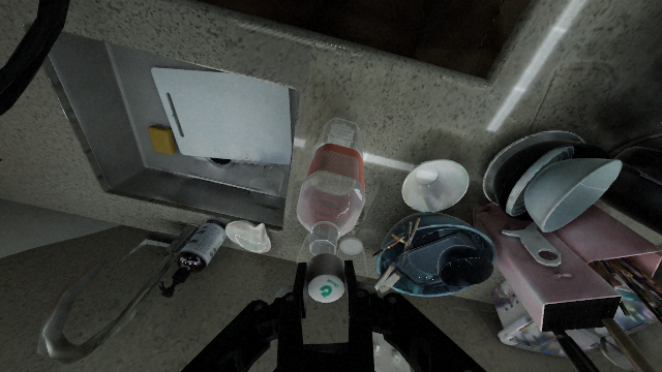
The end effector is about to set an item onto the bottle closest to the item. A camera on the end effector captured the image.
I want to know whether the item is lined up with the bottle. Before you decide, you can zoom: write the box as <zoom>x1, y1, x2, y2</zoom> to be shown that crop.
<zoom>280, 220, 390, 330</zoom>
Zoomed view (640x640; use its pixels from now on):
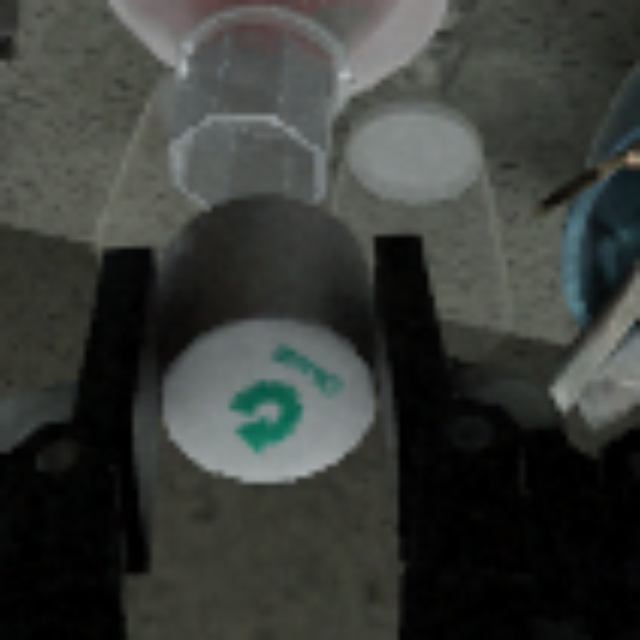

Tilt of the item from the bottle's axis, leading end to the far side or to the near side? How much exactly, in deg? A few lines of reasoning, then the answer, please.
If it were straight, the item would be seen about 55° from end-on
It's seen about 41° from end-on
Its rear end leans 55 - 41 = 14° to the near side, so its leading end points to the far side
So: far side, 14°

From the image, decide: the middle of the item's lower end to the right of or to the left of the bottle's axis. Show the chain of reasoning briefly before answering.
Leading end at (263, 282), bottle at (247, 169)
Gap along the axis ≈ 21.8 mm
Pushed straight on, it lands at (278, 169)
Its miss has a component of 30.4 px right
Scale that way ≈ 5.95 px/mm
Offset = 30.4 / 5.95 = 5.1 mm
So: right

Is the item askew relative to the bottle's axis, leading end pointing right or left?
left

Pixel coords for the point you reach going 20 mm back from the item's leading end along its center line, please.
(265, 384)

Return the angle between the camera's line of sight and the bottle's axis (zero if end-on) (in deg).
50°

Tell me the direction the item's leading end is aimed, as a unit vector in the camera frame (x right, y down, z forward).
[-0.03, -0.34, 0.94]

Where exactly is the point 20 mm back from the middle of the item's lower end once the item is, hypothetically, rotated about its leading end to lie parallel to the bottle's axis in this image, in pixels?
(247, 406)
